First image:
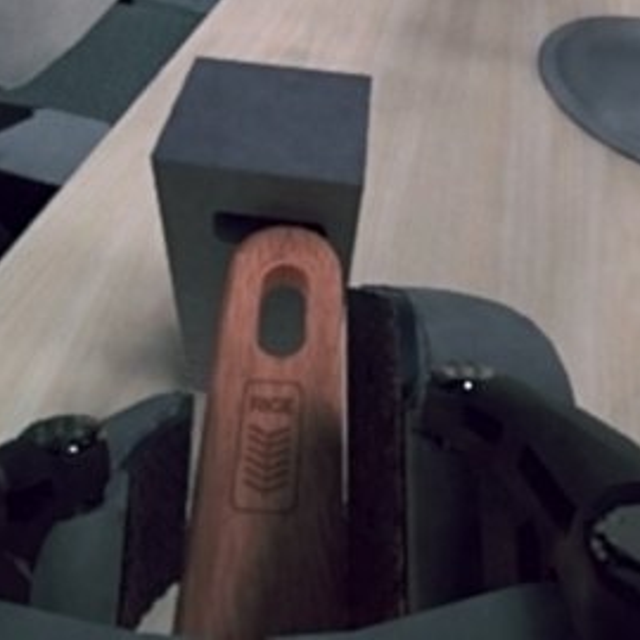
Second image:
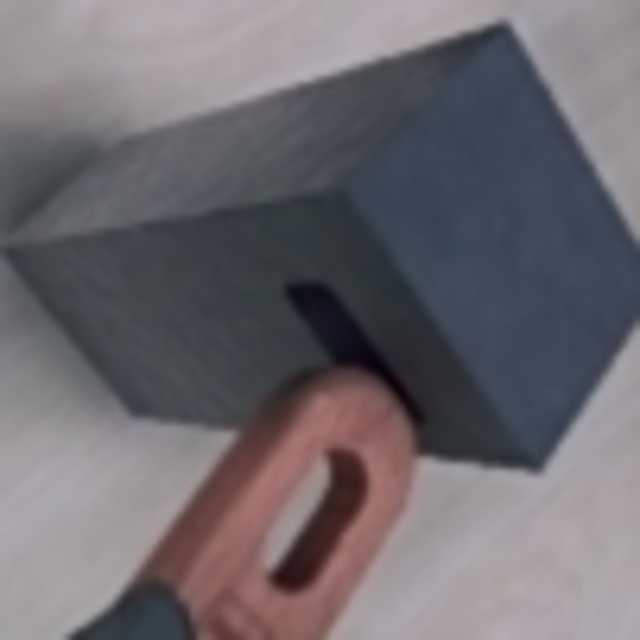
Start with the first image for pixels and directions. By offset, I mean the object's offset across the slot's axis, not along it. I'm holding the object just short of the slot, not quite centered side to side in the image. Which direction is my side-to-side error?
Rightward.
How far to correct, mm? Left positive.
5 mm
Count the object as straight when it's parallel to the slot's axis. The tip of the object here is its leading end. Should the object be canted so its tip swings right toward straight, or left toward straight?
Right
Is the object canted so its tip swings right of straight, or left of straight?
Left
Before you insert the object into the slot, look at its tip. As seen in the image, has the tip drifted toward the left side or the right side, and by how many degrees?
The left side, 5.1 degrees
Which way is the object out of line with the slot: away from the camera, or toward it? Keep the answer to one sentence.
It is out of line toward the camera.
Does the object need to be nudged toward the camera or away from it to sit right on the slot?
Away from it
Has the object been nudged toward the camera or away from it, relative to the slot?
Toward it
